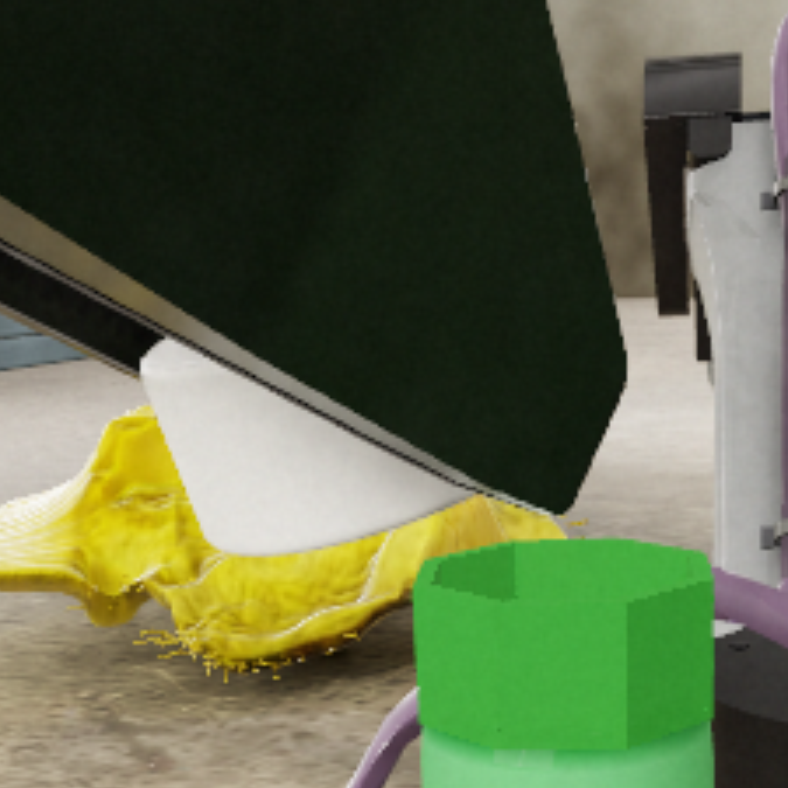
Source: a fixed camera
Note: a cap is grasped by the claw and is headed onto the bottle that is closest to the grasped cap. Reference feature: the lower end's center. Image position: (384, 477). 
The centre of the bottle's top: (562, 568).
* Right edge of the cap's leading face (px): (566, 421)
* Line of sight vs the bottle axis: 77°
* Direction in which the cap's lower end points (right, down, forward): [0.31, 0.86, 0.40]
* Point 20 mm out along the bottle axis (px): (556, 308)
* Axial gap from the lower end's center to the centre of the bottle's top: 7 mm
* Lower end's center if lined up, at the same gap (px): (560, 475)
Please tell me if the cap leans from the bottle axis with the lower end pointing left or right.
Right
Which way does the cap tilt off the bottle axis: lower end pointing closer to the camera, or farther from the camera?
Farther
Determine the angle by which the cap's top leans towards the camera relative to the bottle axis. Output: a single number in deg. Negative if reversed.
+7
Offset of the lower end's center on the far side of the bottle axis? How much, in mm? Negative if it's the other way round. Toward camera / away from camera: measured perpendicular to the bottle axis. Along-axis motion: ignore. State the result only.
+3
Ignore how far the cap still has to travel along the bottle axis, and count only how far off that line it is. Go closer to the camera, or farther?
Closer.
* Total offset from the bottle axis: 14 mm
